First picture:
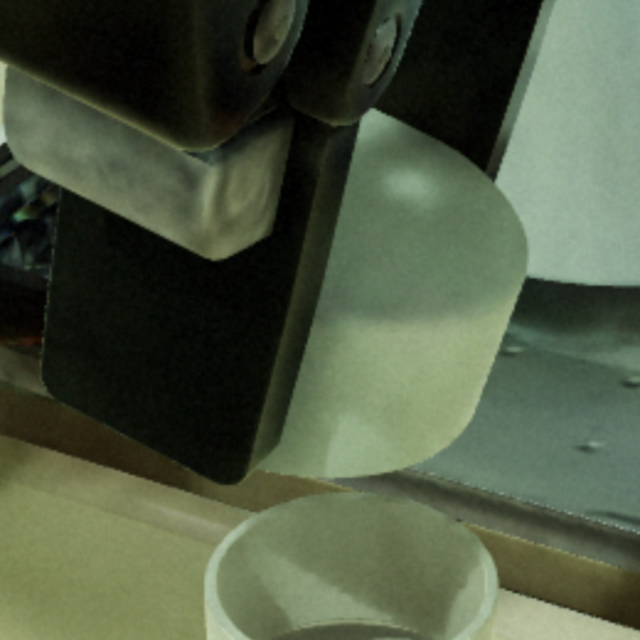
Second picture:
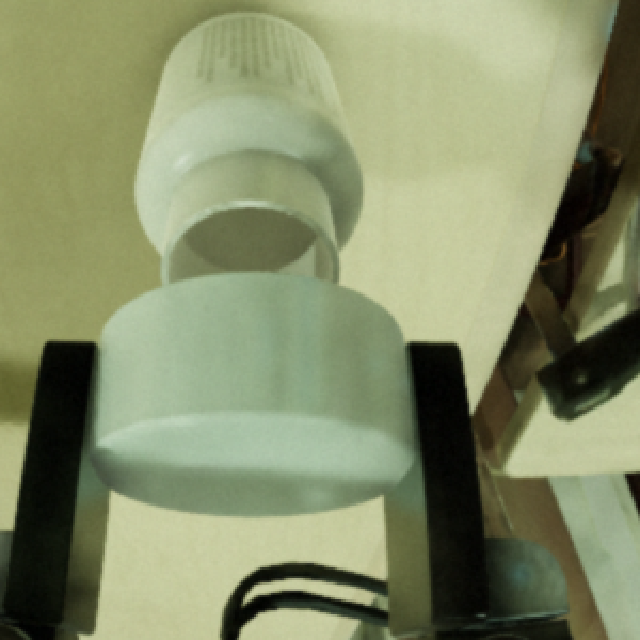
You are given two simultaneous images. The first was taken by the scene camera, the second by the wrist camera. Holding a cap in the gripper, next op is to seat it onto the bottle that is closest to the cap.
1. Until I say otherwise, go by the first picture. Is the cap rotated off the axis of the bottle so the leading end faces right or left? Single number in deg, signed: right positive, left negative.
-14
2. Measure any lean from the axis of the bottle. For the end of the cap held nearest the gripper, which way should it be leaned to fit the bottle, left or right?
left
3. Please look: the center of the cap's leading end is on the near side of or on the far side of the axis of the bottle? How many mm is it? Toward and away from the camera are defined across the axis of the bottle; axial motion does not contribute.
Far side, 3.9 mm
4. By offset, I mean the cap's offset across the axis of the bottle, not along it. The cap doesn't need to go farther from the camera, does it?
No, it doesn't.
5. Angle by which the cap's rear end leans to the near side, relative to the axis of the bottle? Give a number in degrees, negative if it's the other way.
7
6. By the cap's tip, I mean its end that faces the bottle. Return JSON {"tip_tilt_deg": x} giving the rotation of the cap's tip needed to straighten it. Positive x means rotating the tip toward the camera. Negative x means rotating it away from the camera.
{"tip_tilt_deg": 7}
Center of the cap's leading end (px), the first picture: [279, 337]
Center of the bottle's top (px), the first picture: [352, 575]
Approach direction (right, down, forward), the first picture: [-0.04, 0.83, 0.56]
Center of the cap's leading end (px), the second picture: [252, 358]
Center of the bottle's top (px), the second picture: [250, 276]
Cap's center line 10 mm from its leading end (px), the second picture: [251, 422]
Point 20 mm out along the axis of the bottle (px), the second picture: [250, 354]
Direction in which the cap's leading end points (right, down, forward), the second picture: [0.05, -0.86, 0.52]
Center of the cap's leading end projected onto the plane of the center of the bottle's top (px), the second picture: [251, 238]
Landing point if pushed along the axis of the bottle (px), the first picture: [284, 555]
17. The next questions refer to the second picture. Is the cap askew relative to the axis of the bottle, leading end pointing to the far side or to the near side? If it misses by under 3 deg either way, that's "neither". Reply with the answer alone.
Near side
